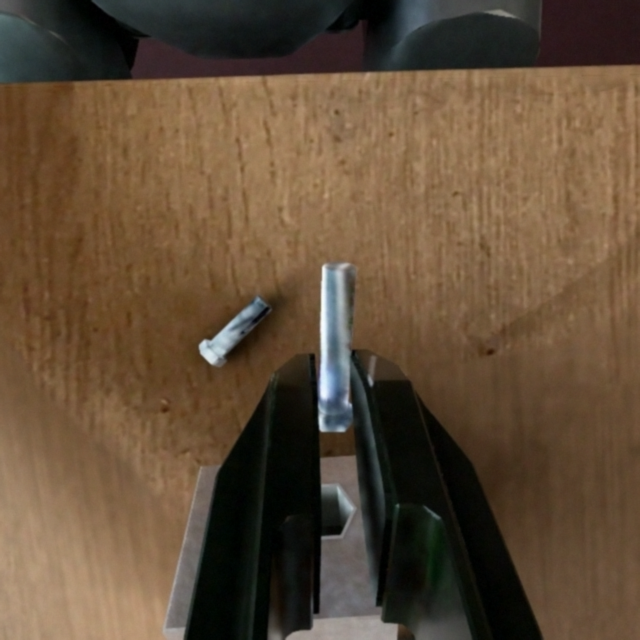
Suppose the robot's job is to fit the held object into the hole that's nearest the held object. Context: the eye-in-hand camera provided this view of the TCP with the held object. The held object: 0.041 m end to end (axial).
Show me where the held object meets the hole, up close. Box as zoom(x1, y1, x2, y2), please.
zoom(160, 260, 540, 640)
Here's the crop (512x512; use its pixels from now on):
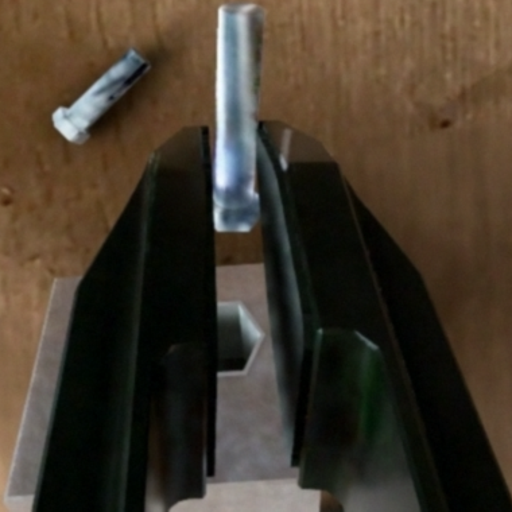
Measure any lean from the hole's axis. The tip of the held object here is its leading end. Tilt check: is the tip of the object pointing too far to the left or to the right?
left
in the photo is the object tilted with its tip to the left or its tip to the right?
left
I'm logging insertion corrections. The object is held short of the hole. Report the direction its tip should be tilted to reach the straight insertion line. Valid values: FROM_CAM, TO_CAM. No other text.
FROM_CAM
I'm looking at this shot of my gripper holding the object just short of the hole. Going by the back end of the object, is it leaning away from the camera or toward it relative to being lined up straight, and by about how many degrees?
Away from the camera, 12.2°
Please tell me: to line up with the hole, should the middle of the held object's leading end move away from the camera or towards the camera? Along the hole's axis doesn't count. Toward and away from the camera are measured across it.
towards
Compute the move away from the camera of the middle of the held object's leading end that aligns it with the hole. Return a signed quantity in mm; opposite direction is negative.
-2.6
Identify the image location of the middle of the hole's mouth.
(221, 337)
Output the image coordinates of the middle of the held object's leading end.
(232, 216)
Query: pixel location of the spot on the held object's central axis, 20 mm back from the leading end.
(237, 121)
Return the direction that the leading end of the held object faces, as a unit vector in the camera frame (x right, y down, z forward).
[-0.03, 0.92, 0.39]
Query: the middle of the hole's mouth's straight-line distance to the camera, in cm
14.2 cm
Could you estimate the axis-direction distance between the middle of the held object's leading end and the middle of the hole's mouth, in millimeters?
35.3 mm
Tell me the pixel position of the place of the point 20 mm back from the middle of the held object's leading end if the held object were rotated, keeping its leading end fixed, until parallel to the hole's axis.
(224, 135)
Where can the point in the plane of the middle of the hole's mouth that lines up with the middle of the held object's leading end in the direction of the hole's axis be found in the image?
(241, 324)
